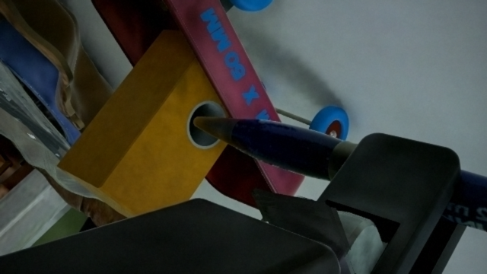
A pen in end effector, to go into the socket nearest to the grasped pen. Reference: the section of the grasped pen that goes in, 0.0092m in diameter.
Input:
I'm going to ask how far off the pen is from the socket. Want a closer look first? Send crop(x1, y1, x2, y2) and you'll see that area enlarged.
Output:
crop(110, 30, 320, 240)
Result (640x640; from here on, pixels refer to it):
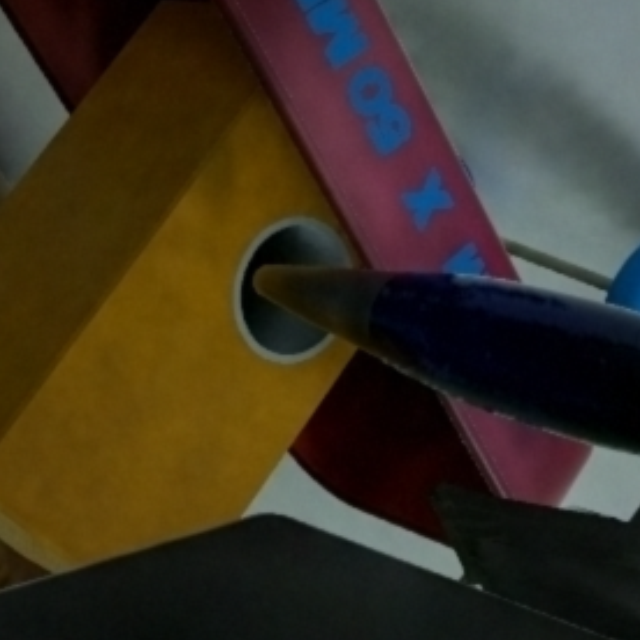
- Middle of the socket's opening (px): (294, 290)
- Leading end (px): (260, 278)
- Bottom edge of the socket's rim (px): (277, 354)
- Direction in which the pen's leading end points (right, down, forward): [-0.73, -0.21, 0.65]
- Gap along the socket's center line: 6 mm
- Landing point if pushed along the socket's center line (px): (226, 269)
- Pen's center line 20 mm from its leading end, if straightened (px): (391, 313)
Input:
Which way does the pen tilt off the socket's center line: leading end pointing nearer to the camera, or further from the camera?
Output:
Nearer
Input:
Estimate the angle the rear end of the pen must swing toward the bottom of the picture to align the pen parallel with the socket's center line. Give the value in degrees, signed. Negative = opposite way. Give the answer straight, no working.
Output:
0
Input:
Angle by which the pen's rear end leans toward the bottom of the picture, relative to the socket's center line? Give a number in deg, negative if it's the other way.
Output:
0
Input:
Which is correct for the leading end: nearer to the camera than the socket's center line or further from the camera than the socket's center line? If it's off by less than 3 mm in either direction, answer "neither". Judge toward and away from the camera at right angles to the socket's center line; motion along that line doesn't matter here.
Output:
Nearer
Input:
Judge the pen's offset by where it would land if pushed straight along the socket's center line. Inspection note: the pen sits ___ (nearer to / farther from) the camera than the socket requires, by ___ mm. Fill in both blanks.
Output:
Nearer to, 9 mm
